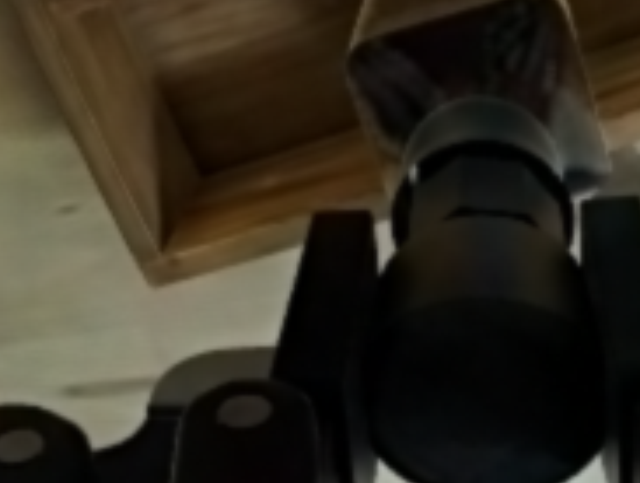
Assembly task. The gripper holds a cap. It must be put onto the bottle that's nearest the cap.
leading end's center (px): [483, 310]
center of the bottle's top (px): [484, 280]
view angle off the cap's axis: 32 degrees
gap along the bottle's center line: 9.7 mm
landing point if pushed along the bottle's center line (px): [482, 270]
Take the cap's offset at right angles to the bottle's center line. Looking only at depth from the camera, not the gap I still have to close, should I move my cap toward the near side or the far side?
Toward the far side.
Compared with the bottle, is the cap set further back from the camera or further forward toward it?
Further forward
